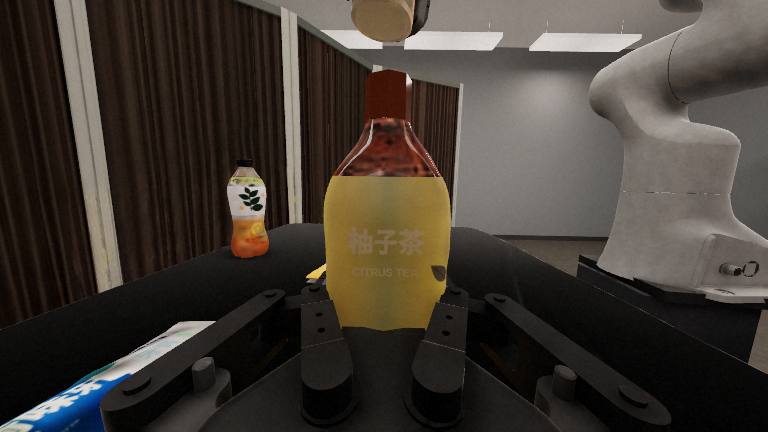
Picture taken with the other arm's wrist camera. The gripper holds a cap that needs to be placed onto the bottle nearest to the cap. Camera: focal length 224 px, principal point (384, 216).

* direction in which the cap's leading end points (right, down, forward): [-0.13, 0.98, 0.12]
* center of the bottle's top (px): (388, 81)
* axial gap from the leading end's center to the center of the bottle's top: 26.7 mm
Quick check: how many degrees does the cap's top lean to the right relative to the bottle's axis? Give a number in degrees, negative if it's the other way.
6.7
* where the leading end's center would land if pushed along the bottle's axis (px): (380, 81)
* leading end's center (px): (381, 24)
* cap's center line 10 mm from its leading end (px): (384, 3)
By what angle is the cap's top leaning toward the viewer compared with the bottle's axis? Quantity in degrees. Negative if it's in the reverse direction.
-1.0
